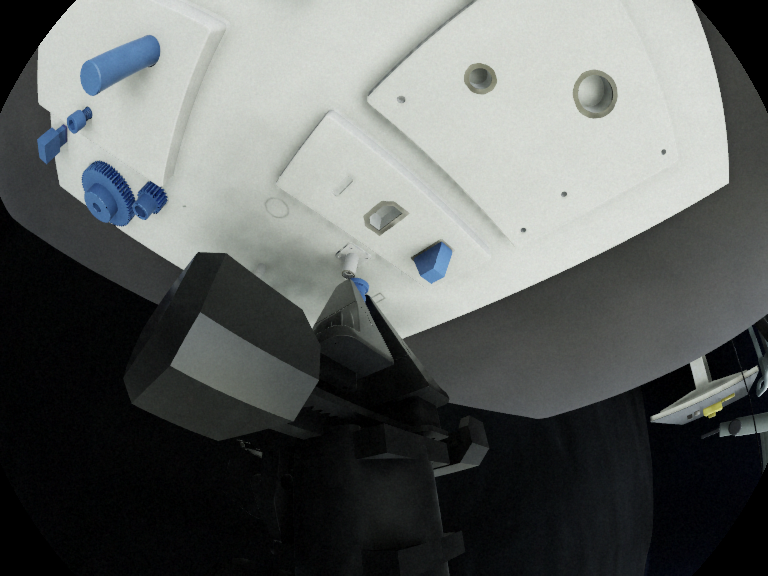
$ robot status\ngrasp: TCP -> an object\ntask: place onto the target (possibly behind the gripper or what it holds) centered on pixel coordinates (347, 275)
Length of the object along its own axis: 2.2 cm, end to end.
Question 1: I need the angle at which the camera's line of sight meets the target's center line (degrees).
53°

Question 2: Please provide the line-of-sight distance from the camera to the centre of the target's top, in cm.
17.9 cm

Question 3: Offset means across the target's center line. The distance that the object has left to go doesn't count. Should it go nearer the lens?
Yes

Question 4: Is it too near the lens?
No

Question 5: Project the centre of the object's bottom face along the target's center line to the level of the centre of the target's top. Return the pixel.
(358,280)

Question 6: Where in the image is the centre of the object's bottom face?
(357,284)

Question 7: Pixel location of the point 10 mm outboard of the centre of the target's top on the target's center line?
(344,288)

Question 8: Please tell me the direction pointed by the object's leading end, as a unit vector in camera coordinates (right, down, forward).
[0.14, -0.81, 0.57]
